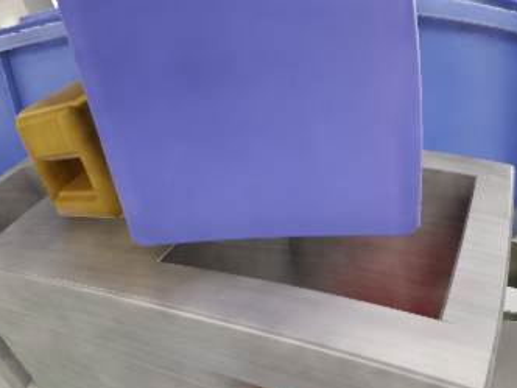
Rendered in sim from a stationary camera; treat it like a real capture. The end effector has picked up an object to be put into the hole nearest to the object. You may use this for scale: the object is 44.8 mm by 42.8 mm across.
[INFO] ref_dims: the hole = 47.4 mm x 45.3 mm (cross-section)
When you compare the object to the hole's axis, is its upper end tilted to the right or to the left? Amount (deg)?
right, 2.6°

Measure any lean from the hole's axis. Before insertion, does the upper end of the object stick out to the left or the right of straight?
right

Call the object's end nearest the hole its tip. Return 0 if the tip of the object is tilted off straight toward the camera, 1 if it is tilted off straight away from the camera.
0

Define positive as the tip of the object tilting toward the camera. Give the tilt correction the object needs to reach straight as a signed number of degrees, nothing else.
-4.5

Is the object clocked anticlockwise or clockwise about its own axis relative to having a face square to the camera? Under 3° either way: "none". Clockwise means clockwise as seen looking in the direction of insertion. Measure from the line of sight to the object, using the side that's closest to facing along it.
clockwise

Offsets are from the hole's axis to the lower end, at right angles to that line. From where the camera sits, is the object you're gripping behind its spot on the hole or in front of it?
Behind

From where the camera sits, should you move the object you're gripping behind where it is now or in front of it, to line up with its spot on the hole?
In front

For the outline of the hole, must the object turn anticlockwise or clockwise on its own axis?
clockwise
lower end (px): (279, 184)
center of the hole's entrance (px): (333, 207)
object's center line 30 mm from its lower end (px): (252, 21)
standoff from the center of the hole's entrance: 4.3 mm
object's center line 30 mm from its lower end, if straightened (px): (243, 24)
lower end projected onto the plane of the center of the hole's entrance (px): (283, 204)
